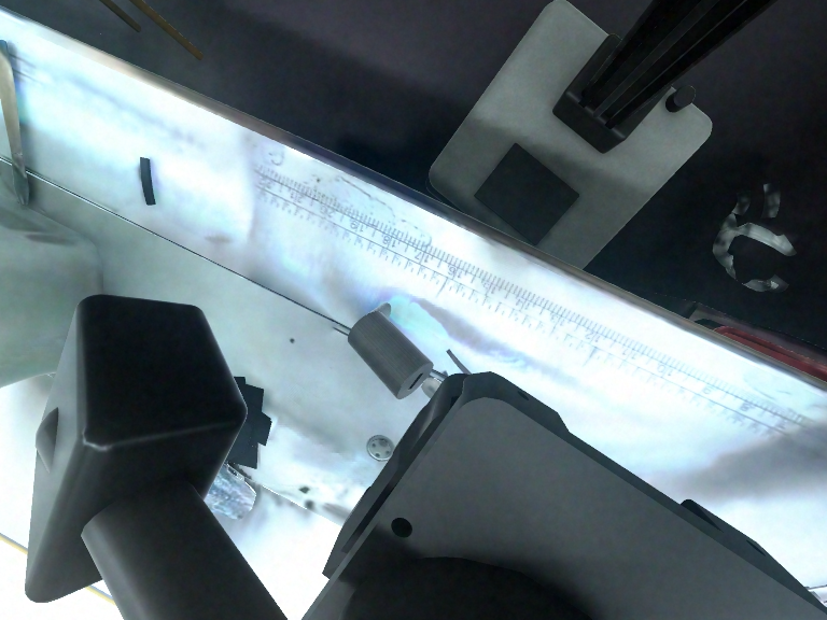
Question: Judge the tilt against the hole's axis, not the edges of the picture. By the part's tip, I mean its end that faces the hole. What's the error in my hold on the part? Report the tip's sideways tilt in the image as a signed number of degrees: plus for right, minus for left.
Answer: -6°

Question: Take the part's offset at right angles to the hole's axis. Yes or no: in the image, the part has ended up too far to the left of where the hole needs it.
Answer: No

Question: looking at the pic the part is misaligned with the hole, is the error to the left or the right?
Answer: to the right

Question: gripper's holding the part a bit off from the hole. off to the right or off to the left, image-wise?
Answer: to the right
